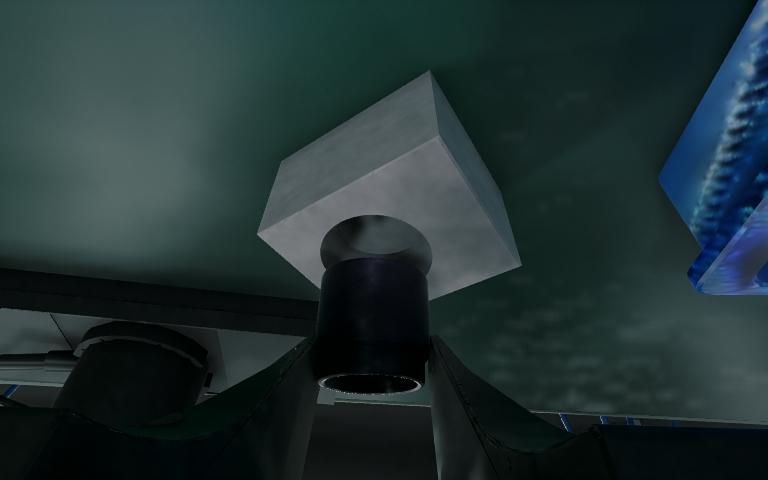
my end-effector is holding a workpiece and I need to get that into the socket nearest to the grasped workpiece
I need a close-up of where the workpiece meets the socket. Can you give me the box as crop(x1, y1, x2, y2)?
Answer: crop(210, 180, 490, 460)
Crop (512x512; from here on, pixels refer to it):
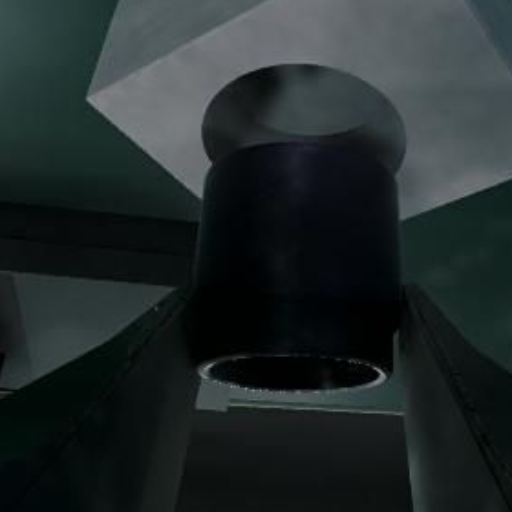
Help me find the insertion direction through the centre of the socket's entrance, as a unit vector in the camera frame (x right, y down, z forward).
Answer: [0.02, -0.69, 0.72]
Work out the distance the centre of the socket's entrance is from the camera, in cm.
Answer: 15.4 cm
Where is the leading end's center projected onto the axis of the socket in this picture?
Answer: [303, 163]
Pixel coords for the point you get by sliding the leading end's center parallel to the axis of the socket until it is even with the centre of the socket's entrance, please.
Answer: [302, 163]
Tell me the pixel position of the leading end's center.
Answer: [302, 183]
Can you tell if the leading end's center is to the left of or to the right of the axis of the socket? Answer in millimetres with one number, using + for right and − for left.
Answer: -0.1
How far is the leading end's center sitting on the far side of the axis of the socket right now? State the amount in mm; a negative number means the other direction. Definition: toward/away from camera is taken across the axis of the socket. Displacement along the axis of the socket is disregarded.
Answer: 5.8
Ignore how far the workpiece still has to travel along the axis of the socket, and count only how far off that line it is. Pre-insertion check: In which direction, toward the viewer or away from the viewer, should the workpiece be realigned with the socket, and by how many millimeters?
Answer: Toward the viewer, 5.8 mm
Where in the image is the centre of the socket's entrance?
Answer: [304, 142]
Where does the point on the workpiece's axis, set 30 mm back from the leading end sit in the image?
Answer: [297, 340]
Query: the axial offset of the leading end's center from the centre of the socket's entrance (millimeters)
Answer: 5.4 mm
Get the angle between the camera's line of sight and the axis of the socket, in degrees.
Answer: 46°
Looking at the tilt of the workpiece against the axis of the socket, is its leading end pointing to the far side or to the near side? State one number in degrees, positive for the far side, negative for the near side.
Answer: -17
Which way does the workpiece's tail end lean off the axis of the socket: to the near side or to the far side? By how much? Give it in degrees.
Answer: Far side, 17°
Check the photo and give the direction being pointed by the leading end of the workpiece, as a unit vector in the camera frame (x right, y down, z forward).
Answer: [0.02, -0.87, 0.50]
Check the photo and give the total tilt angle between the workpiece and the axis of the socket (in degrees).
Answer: 17°
